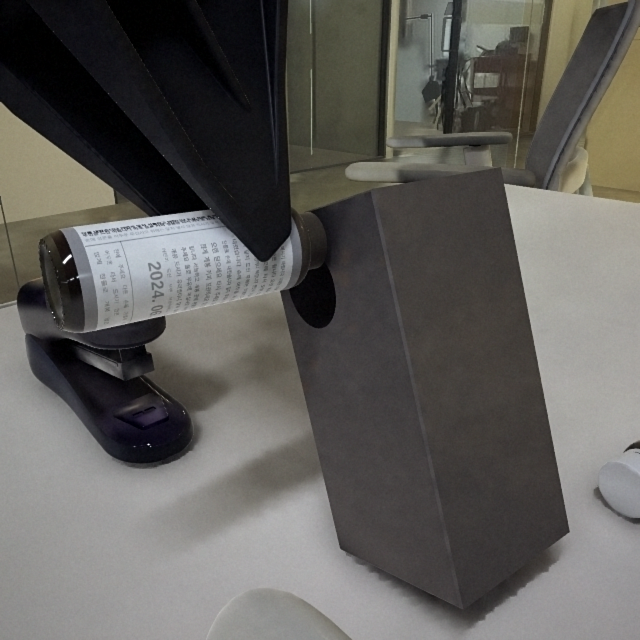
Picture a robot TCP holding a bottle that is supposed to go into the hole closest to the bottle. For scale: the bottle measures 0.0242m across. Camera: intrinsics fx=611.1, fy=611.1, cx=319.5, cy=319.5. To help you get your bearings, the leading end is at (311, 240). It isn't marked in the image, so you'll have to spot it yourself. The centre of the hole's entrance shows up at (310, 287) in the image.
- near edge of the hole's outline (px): (334, 283)
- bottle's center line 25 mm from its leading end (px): (231, 254)
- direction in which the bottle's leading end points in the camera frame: [0.83, -0.21, 0.52]
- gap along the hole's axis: 1.6 mm
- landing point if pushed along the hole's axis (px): (315, 239)
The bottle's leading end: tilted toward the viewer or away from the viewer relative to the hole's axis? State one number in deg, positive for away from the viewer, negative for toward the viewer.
-1
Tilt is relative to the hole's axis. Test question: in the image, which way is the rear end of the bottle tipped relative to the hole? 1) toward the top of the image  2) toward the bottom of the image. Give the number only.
1
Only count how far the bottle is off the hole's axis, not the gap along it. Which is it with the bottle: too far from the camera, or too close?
Too close to the camera, 8.8 mm.
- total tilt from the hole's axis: 3 degrees
